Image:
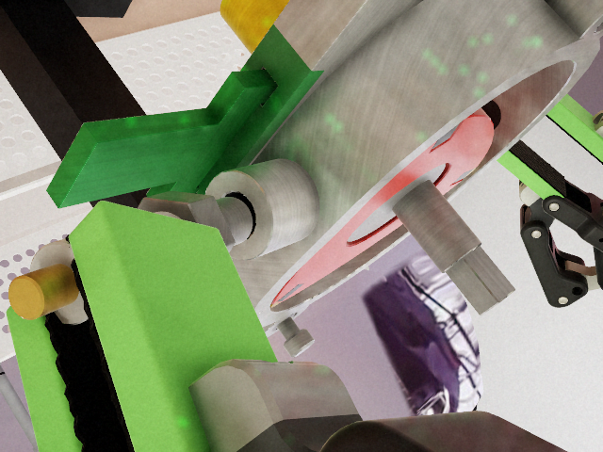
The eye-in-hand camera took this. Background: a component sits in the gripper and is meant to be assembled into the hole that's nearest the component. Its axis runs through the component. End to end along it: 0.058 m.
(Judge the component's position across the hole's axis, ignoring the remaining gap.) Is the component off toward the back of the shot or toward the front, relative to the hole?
Toward the front

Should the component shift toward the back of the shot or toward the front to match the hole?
Toward the back

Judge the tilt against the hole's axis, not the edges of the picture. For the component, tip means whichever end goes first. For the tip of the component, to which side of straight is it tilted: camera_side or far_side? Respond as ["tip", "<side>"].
["tip", "far_side"]

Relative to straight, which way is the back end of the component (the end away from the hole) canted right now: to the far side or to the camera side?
Camera side
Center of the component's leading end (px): x=231, y=220
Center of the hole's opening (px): x=236, y=215
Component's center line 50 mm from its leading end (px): x=66, y=282
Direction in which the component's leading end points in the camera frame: [0.37, -0.18, 0.91]
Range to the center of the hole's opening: 14.9 cm
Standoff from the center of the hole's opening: 5.4 mm
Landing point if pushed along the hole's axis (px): x=249, y=215
